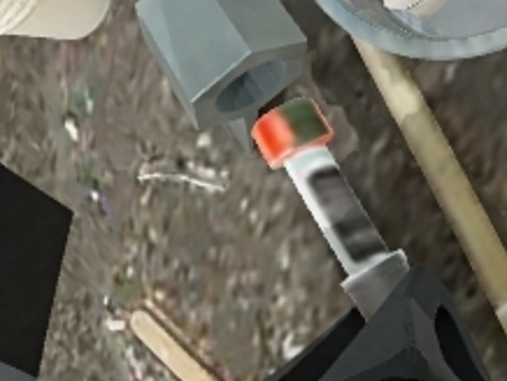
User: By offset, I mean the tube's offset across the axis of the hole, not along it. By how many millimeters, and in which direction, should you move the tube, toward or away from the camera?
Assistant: 12.0 mm toward the camera
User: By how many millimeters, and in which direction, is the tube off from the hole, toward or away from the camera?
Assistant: 12.0 mm away from the camera
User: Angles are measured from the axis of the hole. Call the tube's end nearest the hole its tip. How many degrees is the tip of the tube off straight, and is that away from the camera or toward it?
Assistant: 4.6°, toward the camera
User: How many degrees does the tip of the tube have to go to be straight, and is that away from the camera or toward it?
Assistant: 4.6°, away from the camera
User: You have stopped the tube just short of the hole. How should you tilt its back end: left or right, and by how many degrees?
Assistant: Right, 4.4°
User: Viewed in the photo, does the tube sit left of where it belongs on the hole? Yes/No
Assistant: No
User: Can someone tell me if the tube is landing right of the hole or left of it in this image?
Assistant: It's landing right of it.
